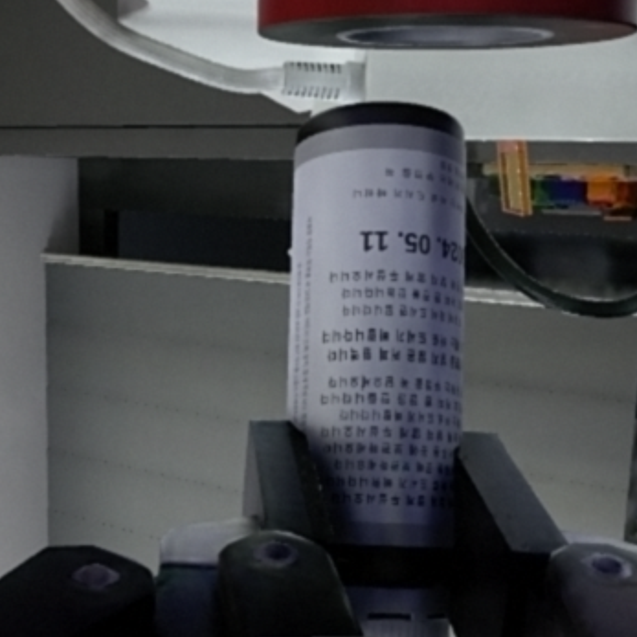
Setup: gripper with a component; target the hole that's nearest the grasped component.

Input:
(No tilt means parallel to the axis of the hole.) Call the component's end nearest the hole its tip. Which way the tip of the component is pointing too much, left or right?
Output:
It points too much to the left.

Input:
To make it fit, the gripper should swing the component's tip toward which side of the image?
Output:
Right

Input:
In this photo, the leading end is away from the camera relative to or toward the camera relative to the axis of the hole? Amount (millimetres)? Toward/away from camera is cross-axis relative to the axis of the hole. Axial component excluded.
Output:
Unclear from this view: probably between 8.0 mm toward and 5.0 mm away. I'd look again from closer, or from another side.

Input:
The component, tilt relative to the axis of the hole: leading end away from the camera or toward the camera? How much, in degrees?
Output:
away, 19 degrees

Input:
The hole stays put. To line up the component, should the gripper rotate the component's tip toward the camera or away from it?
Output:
Rotate the tip 19° toward the camera.

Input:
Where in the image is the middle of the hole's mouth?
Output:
(443, 36)

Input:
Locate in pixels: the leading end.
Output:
(380, 127)

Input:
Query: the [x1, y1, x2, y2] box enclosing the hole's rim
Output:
[346, 27, 542, 44]

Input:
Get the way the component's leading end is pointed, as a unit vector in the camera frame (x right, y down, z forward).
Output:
[0.04, -0.99, 0.11]

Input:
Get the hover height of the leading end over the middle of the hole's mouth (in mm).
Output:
12.4 mm

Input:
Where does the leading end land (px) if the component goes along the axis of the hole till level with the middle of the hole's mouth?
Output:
(384, 35)
